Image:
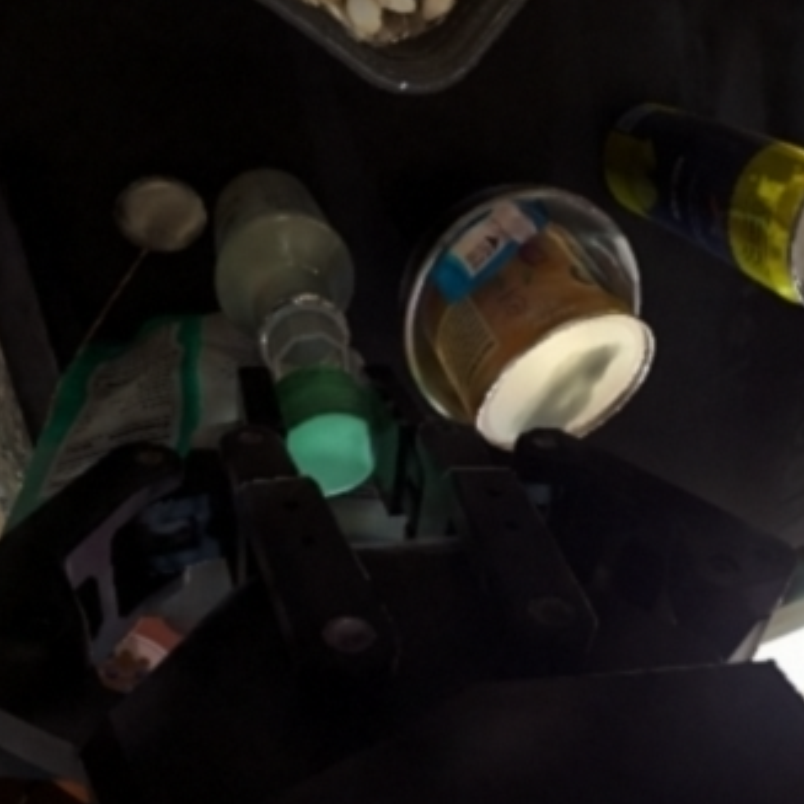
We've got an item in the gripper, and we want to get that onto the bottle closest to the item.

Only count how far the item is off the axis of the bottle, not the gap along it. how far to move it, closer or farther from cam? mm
closer, 3 mm

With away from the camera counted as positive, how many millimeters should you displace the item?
-3 mm

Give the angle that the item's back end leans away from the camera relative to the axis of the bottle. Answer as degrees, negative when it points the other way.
5

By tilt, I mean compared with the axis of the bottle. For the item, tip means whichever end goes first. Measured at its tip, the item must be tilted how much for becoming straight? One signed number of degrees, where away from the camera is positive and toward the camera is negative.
+5°

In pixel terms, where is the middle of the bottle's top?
(312, 368)

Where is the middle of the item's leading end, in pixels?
(314, 408)

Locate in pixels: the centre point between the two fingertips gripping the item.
(311, 403)

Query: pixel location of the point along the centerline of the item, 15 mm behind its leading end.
(324, 445)

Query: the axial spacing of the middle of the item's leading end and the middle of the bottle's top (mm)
15 mm

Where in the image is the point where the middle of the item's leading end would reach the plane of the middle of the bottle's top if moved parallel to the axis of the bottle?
(306, 379)

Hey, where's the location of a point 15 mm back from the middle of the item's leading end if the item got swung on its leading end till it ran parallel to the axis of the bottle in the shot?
(323, 441)
